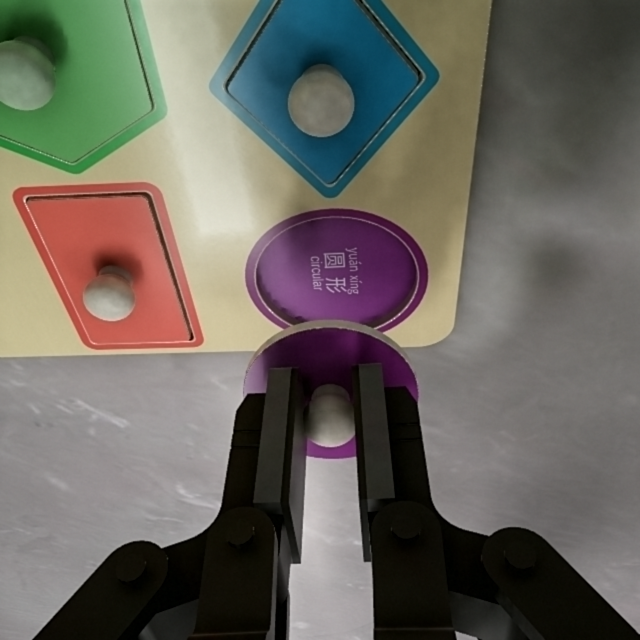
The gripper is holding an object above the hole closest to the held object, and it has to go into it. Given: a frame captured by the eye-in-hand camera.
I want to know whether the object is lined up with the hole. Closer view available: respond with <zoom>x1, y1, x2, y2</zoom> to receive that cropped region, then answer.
<zoom>180, 130, 560, 510</zoom>
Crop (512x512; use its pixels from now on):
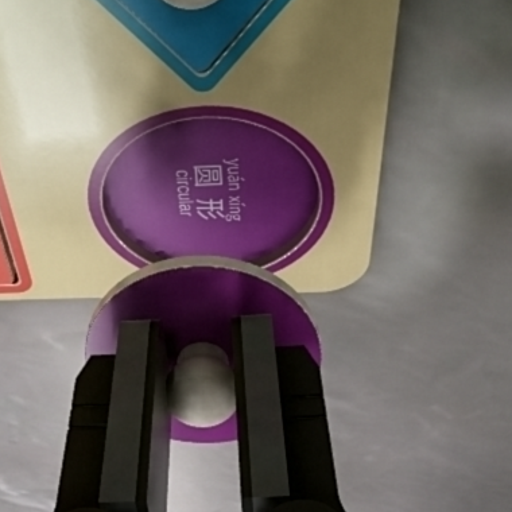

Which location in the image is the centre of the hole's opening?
(210, 204)

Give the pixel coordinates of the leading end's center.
(203, 349)

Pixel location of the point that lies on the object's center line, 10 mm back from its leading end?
(202, 388)

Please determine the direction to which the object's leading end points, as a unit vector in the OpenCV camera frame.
[0.03, -0.58, 0.81]

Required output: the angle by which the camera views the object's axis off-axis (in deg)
41.5

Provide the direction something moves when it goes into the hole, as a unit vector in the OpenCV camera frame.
[0.02, -0.73, 0.68]

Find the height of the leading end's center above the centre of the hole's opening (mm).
31.0

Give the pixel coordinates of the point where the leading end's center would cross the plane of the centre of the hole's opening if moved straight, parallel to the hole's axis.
(205, 228)

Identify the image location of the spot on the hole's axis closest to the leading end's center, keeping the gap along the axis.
(209, 326)

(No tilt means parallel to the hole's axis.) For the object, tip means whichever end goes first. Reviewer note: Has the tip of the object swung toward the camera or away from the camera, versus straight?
The tip has swung 11.4° away from the camera.

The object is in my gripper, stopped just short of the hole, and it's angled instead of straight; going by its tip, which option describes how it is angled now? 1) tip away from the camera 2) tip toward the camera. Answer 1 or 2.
1

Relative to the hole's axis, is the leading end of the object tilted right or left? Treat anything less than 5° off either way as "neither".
neither

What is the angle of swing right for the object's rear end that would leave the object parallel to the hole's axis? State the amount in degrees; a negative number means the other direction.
0.5

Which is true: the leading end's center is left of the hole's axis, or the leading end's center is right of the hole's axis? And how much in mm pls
1.1 mm left

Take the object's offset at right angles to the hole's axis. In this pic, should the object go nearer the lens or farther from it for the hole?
Nearer
